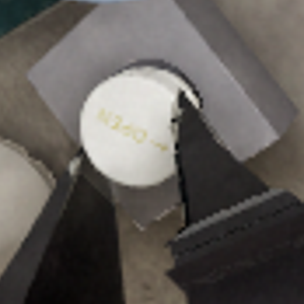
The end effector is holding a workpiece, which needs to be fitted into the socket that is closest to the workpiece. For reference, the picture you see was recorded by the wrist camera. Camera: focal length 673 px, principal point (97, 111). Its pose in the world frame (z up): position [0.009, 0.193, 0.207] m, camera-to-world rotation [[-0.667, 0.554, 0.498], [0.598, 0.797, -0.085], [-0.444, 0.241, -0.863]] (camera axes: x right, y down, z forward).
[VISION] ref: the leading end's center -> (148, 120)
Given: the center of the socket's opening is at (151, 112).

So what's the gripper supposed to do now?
Tilt the workpiece's rear end 6° left and 3° down in the image, pivoting on its leading end. Move the workpiece 3.2 mm left and 0.5 mm down in the image. Then push it straight in.
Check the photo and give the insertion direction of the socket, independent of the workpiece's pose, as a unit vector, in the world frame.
[0.00, 0.00, -1.00]
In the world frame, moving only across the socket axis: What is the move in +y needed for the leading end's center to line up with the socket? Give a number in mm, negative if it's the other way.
-1.8
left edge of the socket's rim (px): (103, 105)
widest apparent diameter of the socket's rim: 108 px
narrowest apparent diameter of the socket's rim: 96 px
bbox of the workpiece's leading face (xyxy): [98, 67, 201, 172]
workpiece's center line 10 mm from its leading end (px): (138, 128)
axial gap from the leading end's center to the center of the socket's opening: 10.1 mm
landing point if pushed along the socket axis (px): (161, 111)
